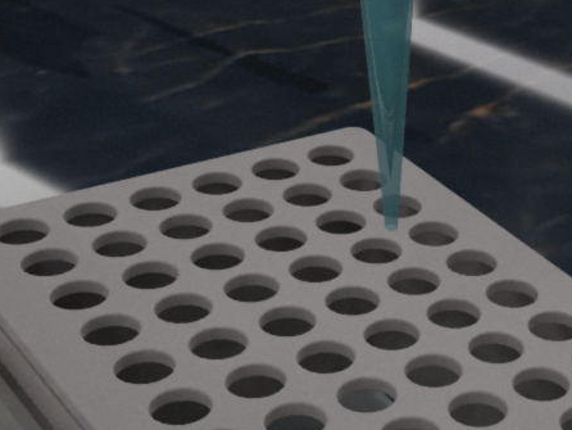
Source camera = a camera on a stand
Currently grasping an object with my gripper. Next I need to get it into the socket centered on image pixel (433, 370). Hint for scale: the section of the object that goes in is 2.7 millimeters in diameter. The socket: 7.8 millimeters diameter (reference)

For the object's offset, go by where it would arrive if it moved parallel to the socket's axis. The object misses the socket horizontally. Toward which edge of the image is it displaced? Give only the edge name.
left
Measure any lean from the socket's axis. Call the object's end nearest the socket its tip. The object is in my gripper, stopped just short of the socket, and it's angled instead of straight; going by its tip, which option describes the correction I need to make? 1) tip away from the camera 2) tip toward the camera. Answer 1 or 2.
2
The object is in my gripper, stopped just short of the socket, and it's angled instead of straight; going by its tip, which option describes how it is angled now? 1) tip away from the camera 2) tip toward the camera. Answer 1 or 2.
1
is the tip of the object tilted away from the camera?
yes
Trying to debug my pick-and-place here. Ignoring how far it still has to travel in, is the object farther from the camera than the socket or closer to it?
Farther
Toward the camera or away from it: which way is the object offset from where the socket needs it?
Away
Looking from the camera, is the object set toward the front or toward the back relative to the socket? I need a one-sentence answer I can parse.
It is set toward the back.
